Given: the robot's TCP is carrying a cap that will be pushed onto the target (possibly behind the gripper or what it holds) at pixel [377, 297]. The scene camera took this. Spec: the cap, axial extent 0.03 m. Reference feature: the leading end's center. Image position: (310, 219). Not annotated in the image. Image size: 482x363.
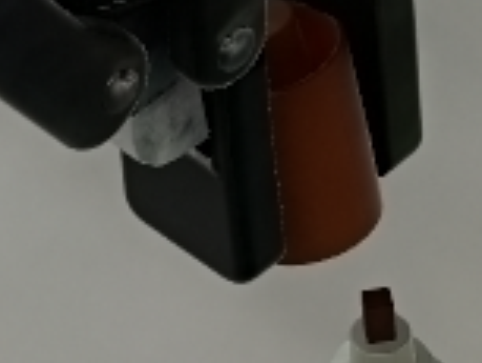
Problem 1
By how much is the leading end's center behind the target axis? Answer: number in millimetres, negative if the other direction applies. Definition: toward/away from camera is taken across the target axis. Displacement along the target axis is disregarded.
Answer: 3.7

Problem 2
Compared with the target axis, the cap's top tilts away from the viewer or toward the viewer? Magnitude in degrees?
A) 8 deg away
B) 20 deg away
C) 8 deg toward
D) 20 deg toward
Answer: A

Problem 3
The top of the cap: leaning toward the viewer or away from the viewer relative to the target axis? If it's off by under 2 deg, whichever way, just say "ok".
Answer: Away

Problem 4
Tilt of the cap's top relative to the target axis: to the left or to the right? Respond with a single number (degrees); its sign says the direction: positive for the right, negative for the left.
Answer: -9

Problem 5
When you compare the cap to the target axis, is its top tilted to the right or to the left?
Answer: Left
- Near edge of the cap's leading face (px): (311, 265)
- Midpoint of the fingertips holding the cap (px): (274, 183)
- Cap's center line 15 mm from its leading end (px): (283, 121)
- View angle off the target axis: 44 deg
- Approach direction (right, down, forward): [0.08, 0.69, 0.71]
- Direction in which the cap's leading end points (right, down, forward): [0.23, 0.77, 0.59]
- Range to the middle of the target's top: 62.2 cm
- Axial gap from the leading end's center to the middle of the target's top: 10.5 mm
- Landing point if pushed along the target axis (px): (315, 280)
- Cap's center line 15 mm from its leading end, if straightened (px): (302, 130)
